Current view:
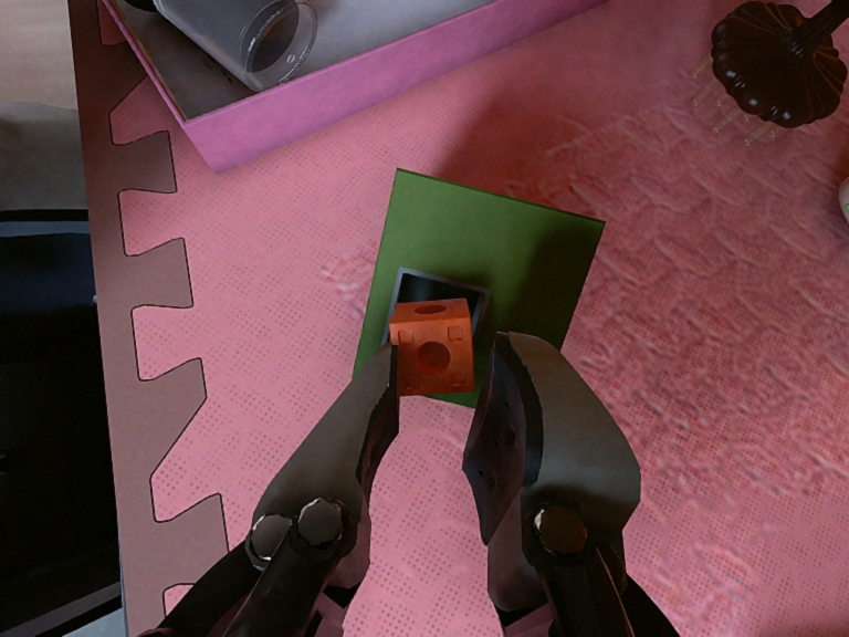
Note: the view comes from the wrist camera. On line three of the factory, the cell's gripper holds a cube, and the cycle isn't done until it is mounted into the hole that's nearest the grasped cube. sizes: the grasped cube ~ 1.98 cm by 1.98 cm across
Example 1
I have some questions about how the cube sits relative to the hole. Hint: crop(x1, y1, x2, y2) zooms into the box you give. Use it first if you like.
crop(340, 240, 540, 440)
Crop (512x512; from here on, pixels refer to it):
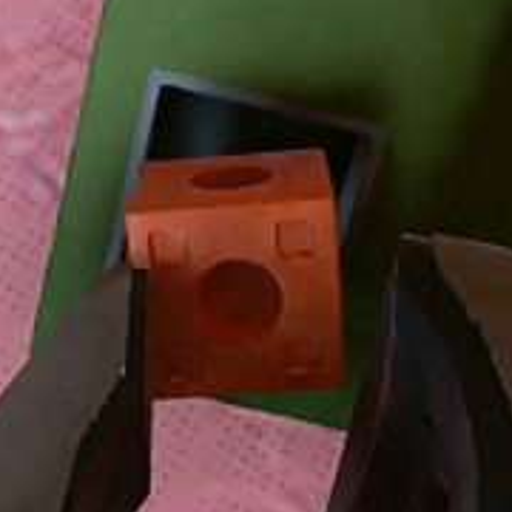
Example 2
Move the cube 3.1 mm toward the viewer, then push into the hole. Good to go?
No. Roll the cube 19° clockwise, as seen from its rear end. Then make that move, and guide it straight in.
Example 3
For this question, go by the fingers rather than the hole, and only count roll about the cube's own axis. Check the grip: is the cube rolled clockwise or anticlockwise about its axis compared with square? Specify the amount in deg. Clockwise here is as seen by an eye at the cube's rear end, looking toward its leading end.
Anticlockwise, 8°
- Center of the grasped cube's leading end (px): (241, 239)
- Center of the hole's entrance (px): (240, 211)
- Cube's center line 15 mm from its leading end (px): (238, 285)
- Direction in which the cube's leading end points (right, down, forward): [0.04, -0.27, 0.96]
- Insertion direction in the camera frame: [0.04, -0.27, 0.96]
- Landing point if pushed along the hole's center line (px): (241, 237)
